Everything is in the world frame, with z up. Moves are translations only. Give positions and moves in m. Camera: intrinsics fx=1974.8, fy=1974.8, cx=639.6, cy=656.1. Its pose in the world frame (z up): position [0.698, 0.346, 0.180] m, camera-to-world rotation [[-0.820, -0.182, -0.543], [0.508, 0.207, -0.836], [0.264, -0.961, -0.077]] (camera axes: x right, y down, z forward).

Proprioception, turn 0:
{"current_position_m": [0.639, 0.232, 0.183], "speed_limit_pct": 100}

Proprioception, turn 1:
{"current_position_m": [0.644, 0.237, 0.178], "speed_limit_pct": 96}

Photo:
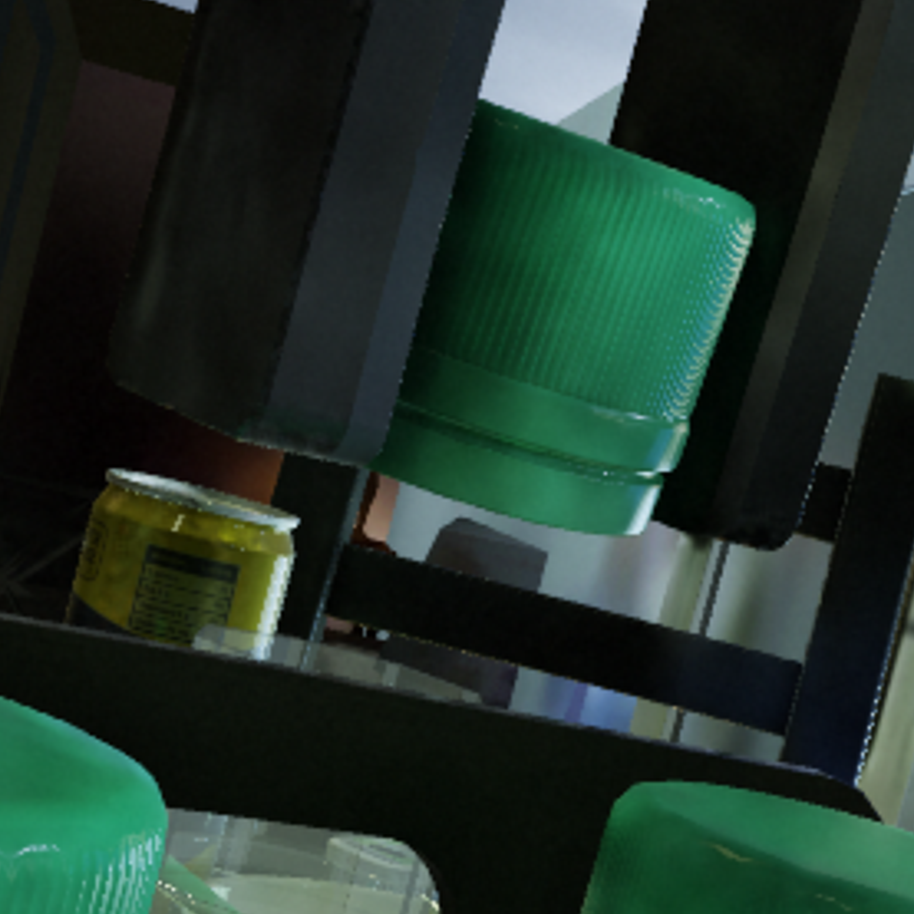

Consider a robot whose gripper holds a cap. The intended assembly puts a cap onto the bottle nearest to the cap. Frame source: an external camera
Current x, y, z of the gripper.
[0.644, 0.237, 0.178]
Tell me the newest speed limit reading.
96%
